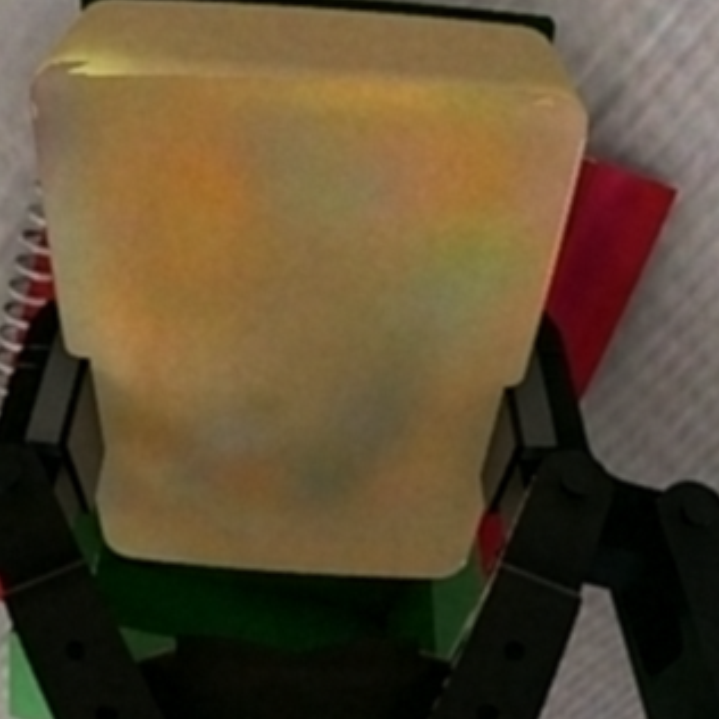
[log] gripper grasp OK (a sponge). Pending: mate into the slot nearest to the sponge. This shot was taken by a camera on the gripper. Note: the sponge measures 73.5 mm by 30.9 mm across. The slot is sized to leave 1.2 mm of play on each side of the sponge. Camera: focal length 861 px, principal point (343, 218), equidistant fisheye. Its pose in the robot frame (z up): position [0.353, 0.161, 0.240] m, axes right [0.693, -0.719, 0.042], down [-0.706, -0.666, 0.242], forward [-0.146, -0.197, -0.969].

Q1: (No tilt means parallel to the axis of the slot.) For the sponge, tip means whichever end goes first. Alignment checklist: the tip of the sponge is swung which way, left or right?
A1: right
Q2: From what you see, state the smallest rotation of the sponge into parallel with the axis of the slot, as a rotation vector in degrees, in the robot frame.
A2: [4, 3, -13]
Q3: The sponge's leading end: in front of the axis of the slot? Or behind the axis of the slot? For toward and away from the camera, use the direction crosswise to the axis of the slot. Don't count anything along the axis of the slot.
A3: Behind
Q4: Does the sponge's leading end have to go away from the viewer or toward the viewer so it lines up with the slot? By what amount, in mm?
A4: Toward, 10.6 mm
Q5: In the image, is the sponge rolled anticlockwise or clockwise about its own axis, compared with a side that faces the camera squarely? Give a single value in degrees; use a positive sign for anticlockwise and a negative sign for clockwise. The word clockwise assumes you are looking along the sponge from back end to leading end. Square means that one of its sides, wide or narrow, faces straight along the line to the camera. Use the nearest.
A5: -1
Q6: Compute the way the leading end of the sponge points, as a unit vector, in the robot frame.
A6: [-0.72, -0.61, -0.34]
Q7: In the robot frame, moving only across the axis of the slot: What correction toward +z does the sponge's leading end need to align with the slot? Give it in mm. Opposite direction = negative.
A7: 10.6
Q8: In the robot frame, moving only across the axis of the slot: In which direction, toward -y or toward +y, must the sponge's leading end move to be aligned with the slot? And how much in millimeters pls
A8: -y, 2.6 mm
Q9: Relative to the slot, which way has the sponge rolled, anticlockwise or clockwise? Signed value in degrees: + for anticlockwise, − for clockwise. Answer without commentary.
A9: -1
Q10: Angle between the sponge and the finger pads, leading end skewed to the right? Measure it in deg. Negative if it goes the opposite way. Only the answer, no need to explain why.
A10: 0
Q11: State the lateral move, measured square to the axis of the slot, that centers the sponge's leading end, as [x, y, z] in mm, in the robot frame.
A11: [-3.0, -2.6, 10.6]
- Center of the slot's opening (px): (271, 589)
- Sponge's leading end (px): (287, 516)
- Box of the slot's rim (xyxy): [82, 490, 438, 679]
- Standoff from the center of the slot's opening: 12.7 mm
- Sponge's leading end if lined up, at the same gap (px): (286, 559)
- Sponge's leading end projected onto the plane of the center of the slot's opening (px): (272, 546)
